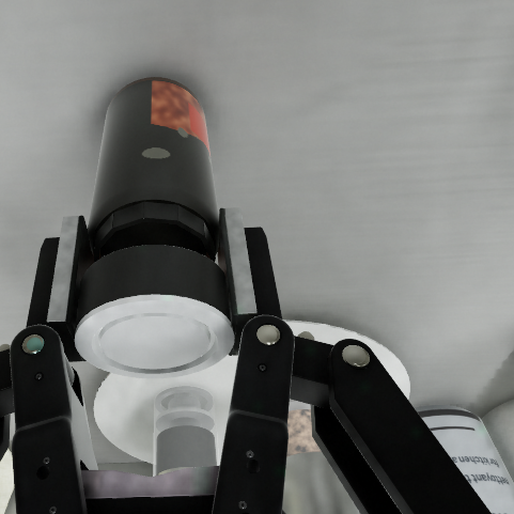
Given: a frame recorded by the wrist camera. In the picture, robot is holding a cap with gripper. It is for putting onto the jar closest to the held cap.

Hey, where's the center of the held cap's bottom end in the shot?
(154, 292)
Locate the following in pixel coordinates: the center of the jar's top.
(154, 264)
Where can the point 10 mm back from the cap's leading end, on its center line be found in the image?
(154, 323)
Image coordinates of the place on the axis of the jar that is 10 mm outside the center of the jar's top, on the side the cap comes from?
(153, 290)
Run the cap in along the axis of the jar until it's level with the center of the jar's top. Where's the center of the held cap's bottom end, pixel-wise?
(154, 269)
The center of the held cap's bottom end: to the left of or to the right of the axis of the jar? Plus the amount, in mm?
Right, 0.1 mm
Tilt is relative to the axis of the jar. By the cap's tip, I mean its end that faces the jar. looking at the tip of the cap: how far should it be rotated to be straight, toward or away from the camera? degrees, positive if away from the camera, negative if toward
+7°
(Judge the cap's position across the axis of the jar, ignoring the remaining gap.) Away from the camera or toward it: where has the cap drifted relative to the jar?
Away from it
